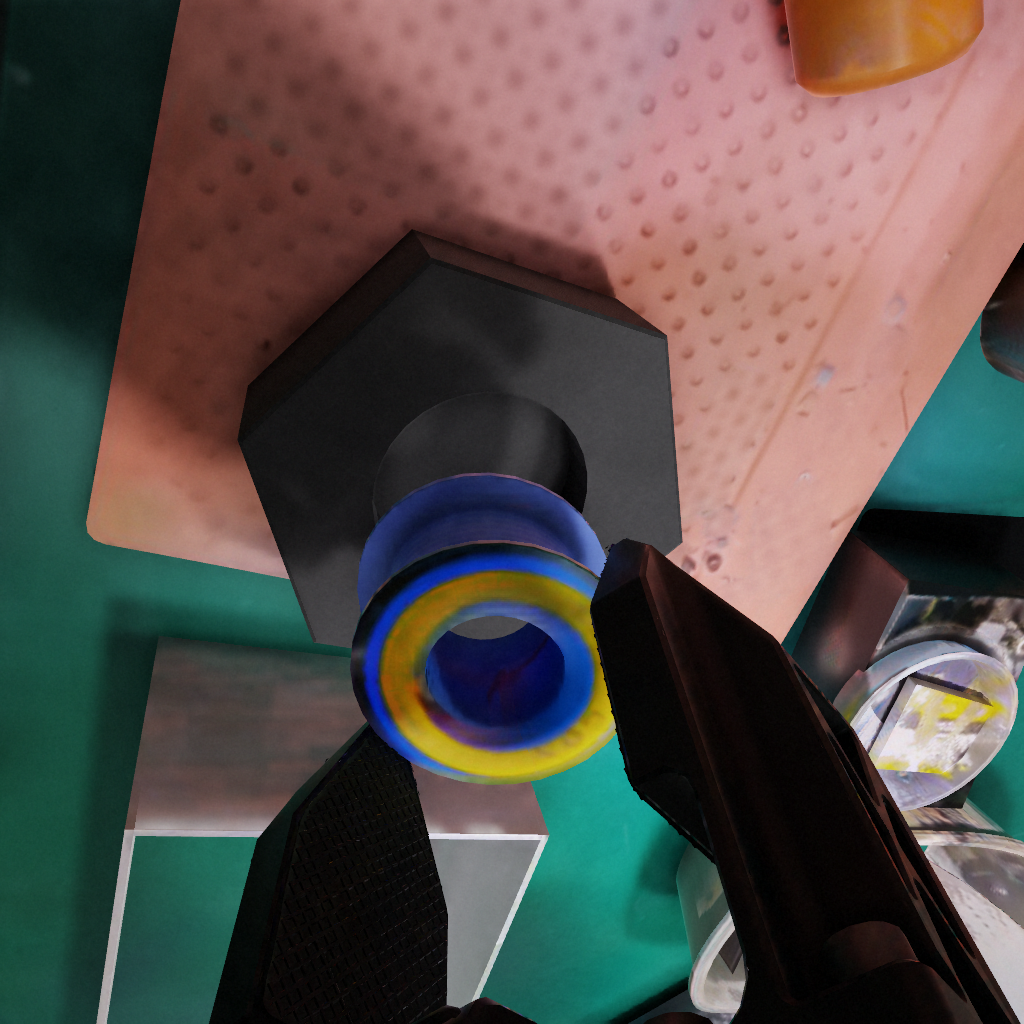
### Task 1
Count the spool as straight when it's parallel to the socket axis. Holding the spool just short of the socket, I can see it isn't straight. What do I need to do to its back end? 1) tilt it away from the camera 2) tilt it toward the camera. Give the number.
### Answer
1
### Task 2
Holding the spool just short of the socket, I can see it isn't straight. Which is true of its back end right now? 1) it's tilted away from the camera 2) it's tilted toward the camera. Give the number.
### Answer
2
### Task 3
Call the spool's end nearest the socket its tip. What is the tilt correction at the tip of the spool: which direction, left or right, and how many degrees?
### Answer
Left, 12.4°
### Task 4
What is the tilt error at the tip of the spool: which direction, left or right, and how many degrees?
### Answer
Right, 12.4°
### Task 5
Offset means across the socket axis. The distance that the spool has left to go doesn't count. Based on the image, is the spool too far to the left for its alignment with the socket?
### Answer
Yes
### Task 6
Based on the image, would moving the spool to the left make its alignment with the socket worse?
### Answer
Yes
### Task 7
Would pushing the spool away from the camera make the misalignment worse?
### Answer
Yes
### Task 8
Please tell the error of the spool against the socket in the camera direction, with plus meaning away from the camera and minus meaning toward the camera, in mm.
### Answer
+1.3 mm
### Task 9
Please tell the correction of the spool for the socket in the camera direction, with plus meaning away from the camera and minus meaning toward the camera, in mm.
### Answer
-1.3 mm
